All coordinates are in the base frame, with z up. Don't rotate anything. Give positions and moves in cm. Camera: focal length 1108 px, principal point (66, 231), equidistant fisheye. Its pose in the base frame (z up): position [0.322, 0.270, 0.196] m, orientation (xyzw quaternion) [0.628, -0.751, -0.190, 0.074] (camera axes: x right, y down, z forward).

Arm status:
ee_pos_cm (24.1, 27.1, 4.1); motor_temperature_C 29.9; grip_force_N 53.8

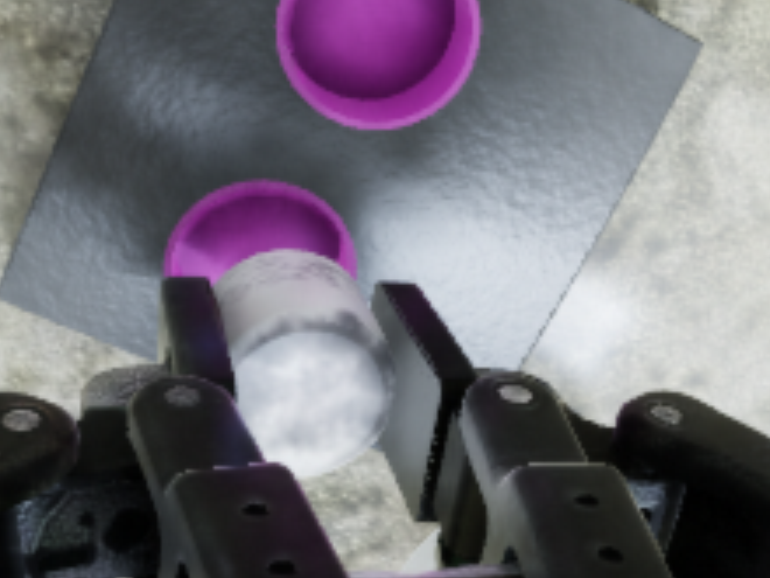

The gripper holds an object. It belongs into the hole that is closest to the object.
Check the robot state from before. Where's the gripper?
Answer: (24.1, 27.1, 4.1)
